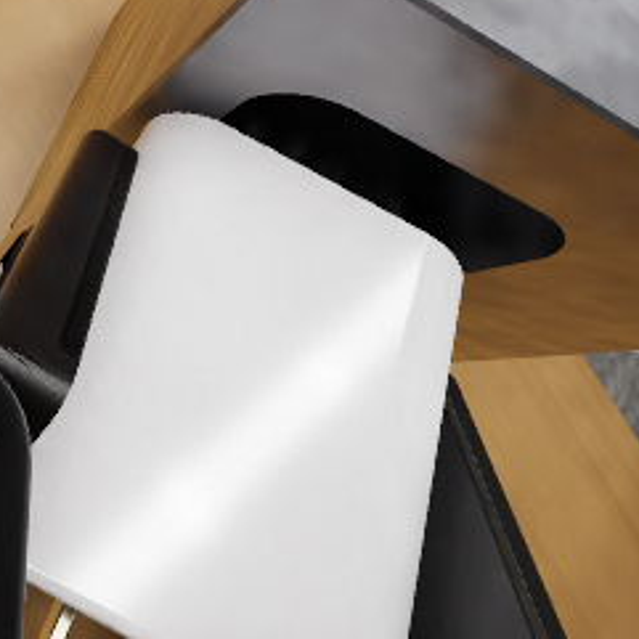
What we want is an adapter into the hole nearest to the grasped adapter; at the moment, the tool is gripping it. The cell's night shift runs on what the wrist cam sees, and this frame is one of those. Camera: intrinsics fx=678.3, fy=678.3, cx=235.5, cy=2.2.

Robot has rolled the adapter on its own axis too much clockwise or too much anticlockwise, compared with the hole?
anticlockwise
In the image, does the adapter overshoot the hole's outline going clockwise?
No.
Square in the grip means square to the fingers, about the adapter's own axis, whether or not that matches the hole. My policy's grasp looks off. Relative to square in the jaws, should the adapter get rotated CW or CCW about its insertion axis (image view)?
CW
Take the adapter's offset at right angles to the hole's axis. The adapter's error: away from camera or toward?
Away from the camera.
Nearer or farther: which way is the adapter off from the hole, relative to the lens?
Farther
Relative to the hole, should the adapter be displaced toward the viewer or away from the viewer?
Toward the viewer
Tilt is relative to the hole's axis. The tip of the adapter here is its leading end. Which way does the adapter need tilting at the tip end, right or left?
Left
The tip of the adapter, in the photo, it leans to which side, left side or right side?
right
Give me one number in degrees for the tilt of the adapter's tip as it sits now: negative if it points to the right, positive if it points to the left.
-6°
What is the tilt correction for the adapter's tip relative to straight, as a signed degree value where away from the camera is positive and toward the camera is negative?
-7°
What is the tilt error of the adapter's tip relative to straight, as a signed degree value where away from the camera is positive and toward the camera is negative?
+7°
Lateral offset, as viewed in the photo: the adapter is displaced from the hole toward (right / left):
Left
